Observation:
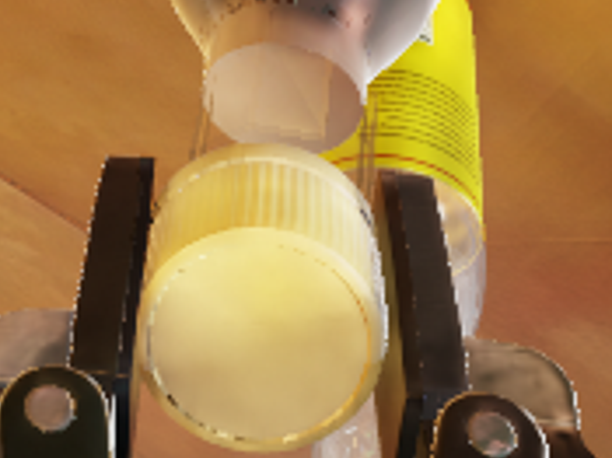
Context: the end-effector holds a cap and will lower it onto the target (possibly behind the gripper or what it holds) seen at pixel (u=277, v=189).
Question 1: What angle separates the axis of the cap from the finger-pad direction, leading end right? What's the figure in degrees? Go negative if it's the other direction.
+1
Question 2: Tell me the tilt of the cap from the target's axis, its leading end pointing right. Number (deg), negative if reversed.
-4
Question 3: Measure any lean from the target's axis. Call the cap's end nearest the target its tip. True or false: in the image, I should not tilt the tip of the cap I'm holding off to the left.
True
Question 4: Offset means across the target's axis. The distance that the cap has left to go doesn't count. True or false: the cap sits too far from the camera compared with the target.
True
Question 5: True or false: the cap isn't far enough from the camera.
False
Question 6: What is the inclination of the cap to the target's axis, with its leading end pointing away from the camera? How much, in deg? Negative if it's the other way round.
+21
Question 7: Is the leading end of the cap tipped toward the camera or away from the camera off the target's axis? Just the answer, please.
away
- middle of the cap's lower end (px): (260, 250)
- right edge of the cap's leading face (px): (381, 266)
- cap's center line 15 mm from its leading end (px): (259, 320)
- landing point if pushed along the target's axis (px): (267, 202)
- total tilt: 21°
